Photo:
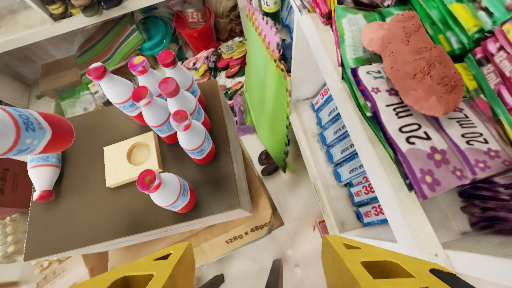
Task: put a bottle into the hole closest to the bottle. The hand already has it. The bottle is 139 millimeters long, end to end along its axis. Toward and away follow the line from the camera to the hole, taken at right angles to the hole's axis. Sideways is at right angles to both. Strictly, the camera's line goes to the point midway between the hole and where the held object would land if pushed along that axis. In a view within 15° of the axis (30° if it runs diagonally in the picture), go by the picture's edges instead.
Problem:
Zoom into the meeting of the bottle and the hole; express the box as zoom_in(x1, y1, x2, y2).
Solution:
zoom_in(0, 10, 240, 250)
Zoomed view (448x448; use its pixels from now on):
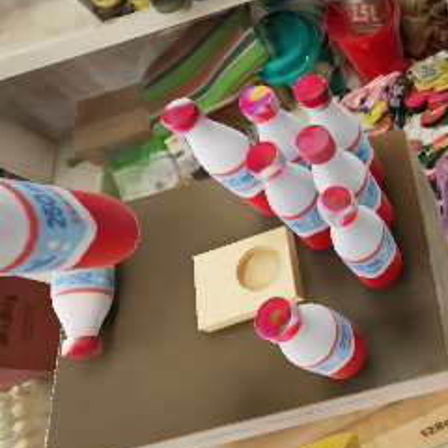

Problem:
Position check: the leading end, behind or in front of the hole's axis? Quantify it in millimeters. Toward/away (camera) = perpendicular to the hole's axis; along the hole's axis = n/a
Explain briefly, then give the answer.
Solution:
Leading end at x=102, y=230, hole at x=258, y=267
Gap along the axis ≈ 143.3 mm
Pushed straight in, it lands at x=243, y=287
Its miss has a component of 2.7 px away from the viewer
Scale that way ≈ 0.89 px/mm
Offset = 2.7 / 0.89 = 3.0 mm
Answer: 3.0 mm behind

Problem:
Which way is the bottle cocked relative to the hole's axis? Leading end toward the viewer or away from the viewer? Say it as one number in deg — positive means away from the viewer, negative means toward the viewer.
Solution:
25

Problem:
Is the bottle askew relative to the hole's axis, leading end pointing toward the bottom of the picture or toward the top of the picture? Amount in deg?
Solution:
12° up
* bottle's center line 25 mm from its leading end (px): x=72, y=229
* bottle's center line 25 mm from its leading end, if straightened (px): x=62, y=214
